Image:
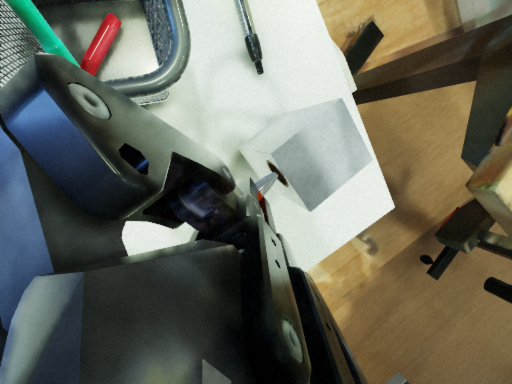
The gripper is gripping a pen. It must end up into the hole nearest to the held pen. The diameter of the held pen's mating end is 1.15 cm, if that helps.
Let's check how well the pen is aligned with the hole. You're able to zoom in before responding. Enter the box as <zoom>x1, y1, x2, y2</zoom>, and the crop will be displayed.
<zoom>220, 130, 320, 230</zoom>
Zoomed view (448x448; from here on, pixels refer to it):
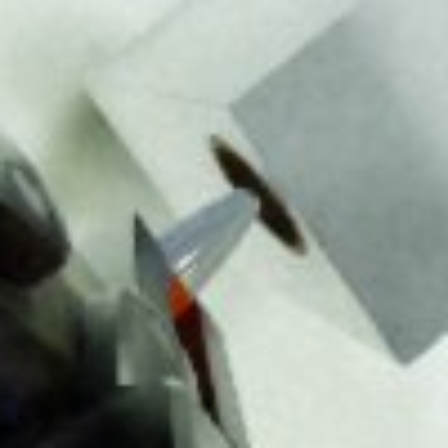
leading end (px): (250, 198)
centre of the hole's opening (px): (256, 196)
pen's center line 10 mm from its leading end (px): (196, 247)
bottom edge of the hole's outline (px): (296, 246)
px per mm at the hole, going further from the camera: 1.5
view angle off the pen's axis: 69 degrees
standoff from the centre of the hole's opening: 0.9 mm
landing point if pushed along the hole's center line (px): (255, 194)
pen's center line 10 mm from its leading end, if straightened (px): (192, 245)
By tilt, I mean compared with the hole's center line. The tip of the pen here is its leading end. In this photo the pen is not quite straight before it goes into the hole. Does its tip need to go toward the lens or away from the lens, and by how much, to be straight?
Toward the lens, 9°
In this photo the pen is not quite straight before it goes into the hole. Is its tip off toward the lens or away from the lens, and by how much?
Away from the lens, 9°
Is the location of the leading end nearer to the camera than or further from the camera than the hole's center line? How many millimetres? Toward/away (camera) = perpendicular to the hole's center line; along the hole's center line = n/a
Unclear from this view: somewhere between 5.0 mm nearer and 7.0 mm further. I'd look again from closer, or from another side.
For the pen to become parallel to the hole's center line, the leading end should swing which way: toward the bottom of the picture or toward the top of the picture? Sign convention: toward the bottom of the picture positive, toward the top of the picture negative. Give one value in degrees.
3
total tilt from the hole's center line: 10 degrees
